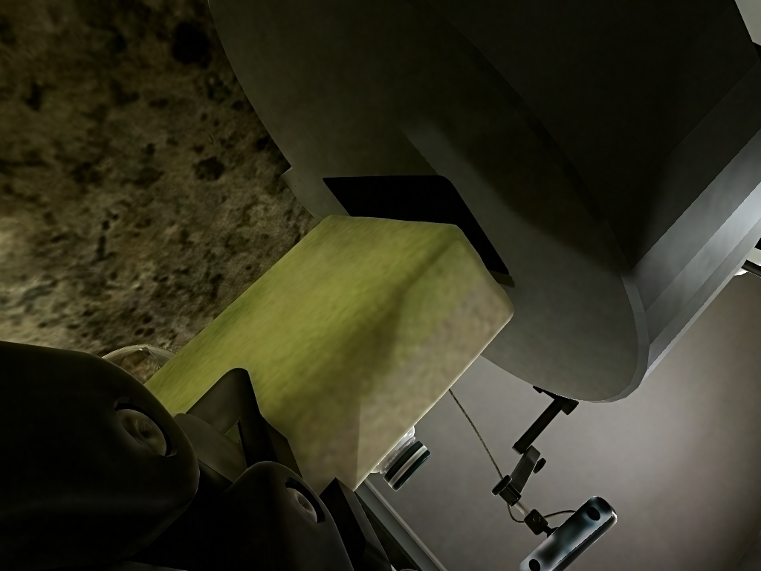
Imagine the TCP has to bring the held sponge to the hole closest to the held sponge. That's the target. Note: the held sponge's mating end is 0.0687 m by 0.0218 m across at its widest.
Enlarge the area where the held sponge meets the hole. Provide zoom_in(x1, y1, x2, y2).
zoom_in(270, 100, 700, 530)
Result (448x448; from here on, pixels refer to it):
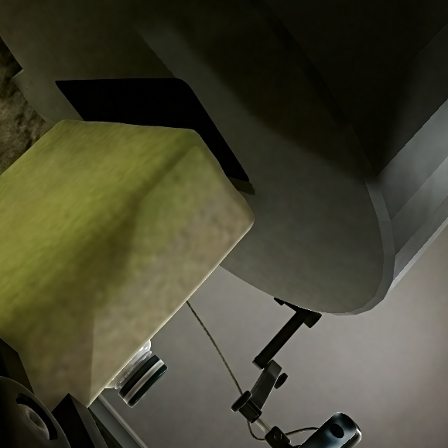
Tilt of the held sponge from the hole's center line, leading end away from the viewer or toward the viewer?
away
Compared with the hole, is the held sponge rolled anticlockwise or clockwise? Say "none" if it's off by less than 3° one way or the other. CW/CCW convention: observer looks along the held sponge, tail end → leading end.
none
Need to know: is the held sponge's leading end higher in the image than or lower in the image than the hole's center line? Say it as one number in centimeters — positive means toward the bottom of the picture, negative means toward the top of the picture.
0.8
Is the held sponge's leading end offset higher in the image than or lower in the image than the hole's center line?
lower
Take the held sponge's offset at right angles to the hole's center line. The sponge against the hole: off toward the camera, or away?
away
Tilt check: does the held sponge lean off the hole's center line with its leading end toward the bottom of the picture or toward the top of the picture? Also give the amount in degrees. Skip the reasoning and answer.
0.6° up
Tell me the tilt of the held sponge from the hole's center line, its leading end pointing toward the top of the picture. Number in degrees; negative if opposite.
0.6
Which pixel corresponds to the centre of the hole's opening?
(128, 119)
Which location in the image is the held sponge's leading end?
(140, 153)
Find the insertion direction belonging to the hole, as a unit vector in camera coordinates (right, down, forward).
[0.71, -0.68, 0.17]
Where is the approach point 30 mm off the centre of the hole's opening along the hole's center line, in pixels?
(29, 211)
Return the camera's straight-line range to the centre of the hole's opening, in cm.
10.9 cm
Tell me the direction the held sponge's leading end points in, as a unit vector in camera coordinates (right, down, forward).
[0.70, -0.69, 0.20]
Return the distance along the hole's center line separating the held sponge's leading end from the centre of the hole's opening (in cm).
0.3
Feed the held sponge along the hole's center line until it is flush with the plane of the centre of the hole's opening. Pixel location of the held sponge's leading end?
(149, 145)
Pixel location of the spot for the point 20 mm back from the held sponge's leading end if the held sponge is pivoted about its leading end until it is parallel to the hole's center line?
(76, 214)
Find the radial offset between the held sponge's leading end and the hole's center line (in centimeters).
0.8
